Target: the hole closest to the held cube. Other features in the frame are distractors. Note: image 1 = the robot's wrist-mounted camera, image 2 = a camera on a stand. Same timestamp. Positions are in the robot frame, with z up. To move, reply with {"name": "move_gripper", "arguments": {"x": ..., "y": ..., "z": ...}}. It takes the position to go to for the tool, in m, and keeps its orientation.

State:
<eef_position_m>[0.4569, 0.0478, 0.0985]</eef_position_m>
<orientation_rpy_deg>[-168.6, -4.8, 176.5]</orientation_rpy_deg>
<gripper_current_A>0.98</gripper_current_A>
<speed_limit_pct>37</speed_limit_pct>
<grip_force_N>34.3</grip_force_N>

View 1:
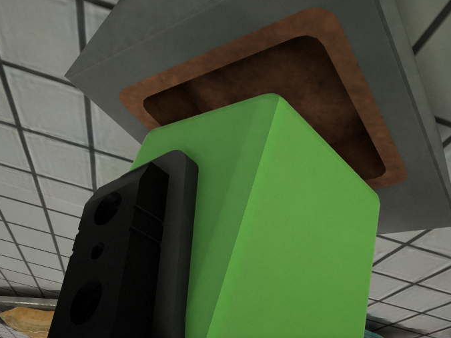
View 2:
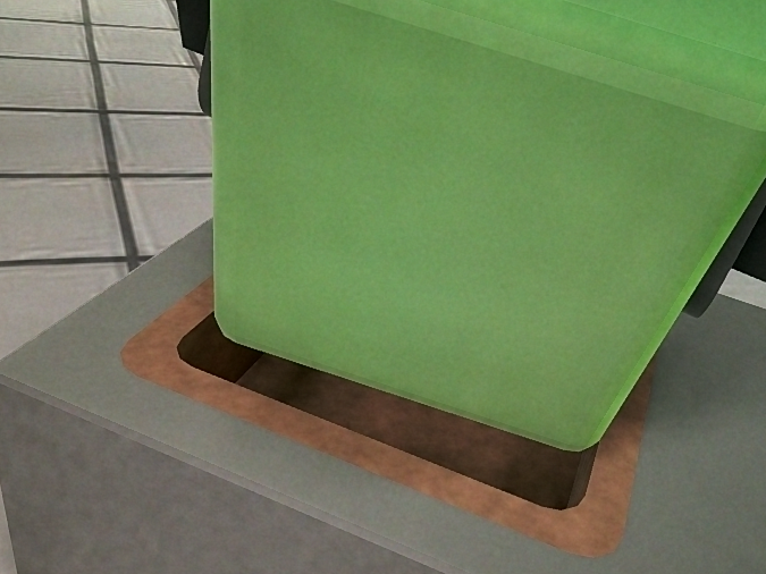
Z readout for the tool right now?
0.0985

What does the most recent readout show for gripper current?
0.98 A

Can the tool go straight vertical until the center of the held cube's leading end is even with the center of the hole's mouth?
{"name": "move_gripper", "arguments": {"x": 0.4569, "y": 0.0478, "z": 0.0908}}
